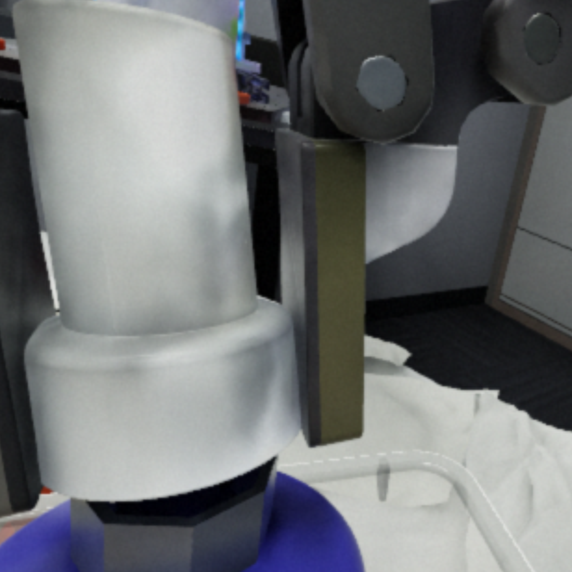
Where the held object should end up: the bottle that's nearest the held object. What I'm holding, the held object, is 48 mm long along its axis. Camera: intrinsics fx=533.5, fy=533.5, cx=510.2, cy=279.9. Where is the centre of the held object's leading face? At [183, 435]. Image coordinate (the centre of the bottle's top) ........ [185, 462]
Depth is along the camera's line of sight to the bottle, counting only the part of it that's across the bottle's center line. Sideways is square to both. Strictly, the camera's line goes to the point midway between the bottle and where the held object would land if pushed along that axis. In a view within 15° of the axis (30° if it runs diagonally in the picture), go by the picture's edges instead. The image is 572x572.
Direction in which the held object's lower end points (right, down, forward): [-0.05, 0.98, 0.21]
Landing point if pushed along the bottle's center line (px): [182, 464]
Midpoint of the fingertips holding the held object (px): [183, 431]
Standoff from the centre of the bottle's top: 4.5 mm
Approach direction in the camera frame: [-0.23, 0.93, 0.30]
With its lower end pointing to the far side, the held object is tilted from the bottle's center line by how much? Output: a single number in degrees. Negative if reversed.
-10
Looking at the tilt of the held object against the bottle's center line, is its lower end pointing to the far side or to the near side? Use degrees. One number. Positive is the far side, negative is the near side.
-10
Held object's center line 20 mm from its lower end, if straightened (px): [192, 288]
